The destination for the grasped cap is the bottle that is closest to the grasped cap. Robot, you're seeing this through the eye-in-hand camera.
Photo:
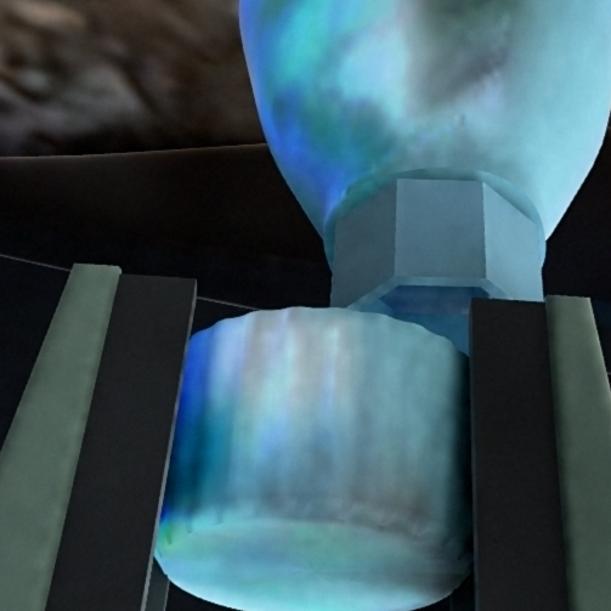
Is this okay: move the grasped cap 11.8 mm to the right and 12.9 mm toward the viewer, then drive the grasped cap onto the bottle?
No. That move goes the wrong way. Swing the grasped cap's rear end 15° toward the viewer, pivoting on its leading end. Move the grasped cap 11.8 mm to the right and 12.9 mm away from the viewer. Then guide it straight on.
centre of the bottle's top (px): (435, 351)
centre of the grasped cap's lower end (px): (326, 379)
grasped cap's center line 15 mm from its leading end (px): (315, 522)
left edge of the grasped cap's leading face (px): (170, 373)
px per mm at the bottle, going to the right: 8.6
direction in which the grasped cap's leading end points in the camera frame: [0.01, -0.79, 0.62]
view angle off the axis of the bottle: 49°
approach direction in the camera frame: [-0.02, -0.61, 0.80]
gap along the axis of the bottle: 15.3 mm
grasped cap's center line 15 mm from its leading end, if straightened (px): (317, 503)
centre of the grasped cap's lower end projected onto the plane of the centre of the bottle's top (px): (334, 271)
